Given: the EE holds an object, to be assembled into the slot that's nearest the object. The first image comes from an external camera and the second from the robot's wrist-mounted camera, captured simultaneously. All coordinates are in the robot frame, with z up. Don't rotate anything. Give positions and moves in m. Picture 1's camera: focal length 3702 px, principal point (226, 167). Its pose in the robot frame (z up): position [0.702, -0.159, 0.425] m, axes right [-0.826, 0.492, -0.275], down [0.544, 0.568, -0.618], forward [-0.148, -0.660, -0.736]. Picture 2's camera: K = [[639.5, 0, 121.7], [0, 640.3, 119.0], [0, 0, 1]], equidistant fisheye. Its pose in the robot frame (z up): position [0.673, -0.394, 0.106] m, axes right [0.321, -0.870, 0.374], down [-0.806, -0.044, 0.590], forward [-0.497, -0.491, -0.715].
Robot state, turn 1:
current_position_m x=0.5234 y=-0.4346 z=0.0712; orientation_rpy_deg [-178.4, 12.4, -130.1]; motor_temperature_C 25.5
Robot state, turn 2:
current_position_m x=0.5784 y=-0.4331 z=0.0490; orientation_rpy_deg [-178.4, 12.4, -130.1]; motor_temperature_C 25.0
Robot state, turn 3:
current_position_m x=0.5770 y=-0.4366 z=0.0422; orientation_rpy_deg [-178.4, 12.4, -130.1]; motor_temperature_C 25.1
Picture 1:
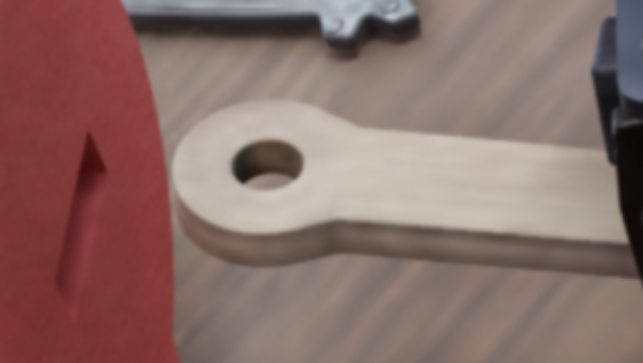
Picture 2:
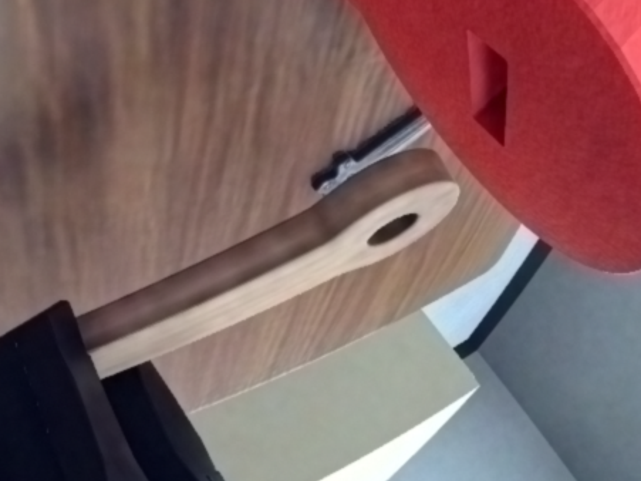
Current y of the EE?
-0.4366
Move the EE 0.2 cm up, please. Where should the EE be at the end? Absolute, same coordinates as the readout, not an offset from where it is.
x=0.5770 y=-0.4366 z=0.0442
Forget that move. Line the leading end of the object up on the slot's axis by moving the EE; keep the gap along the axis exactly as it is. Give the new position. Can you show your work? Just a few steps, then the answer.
Now at x=0.5770 y=-0.4366 z=0.0422
Move by x=0.0018 y=0.0023 z=-0.0057
x: 0.5770 + 0.0018 = 0.5788
y: -0.4366 + 0.0023 = -0.4343
z: 0.0422 - 0.0057 = 0.0365
Answer: x=0.5788 y=-0.4343 z=0.0365
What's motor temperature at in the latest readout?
25.1 C
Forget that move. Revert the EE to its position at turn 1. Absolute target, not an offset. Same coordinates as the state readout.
x=0.5234 y=-0.4346 z=0.0712
